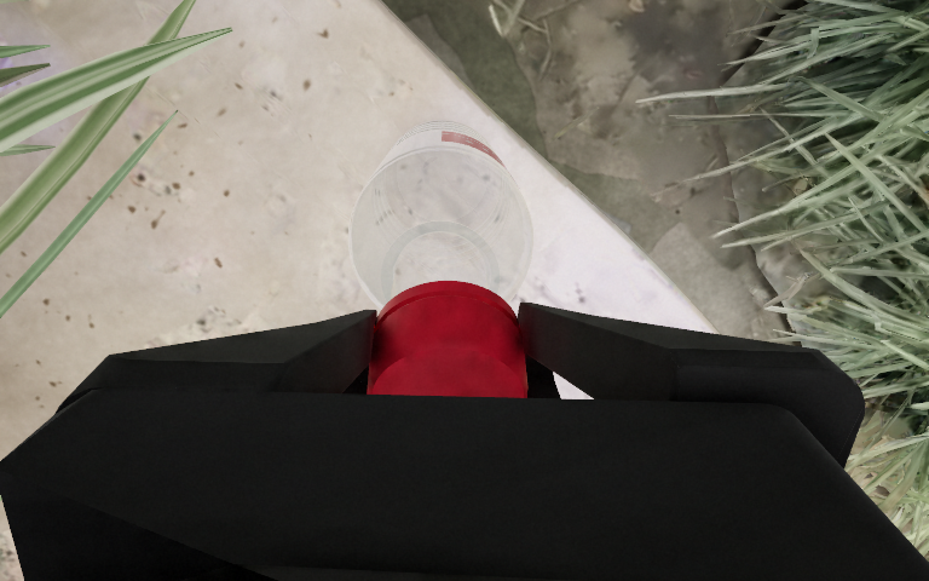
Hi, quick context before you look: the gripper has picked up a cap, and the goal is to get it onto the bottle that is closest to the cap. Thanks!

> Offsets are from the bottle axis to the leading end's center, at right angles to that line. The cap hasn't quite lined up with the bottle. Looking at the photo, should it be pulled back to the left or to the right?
It should be pulled back to the left.
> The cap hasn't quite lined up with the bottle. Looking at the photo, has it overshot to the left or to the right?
It has overshot to the right.
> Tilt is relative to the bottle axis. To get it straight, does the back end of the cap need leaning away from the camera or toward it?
Toward the camera
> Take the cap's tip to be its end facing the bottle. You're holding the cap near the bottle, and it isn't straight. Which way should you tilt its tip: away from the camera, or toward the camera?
away
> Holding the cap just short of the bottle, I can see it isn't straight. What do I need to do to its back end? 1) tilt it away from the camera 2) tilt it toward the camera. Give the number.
2
